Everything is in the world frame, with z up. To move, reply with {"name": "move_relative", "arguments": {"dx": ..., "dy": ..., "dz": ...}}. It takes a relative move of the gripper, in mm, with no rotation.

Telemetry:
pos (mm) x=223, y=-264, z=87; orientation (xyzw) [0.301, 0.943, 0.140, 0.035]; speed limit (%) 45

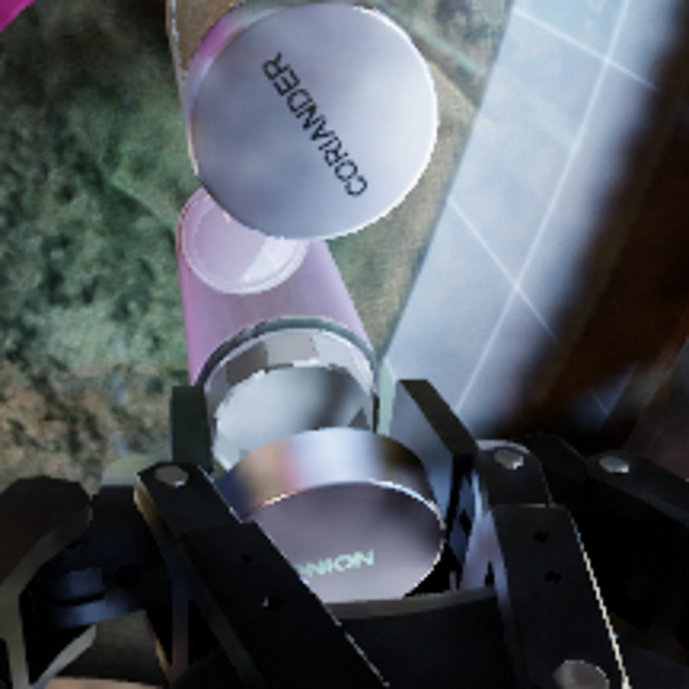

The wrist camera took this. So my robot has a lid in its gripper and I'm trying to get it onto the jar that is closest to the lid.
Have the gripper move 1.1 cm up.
{"name": "move_relative", "arguments": {"dx": 0, "dy": 0, "dz": 11}}
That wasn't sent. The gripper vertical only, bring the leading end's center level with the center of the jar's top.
{"name": "move_relative", "arguments": {"dx": 0, "dy": 0, "dz": -26}}
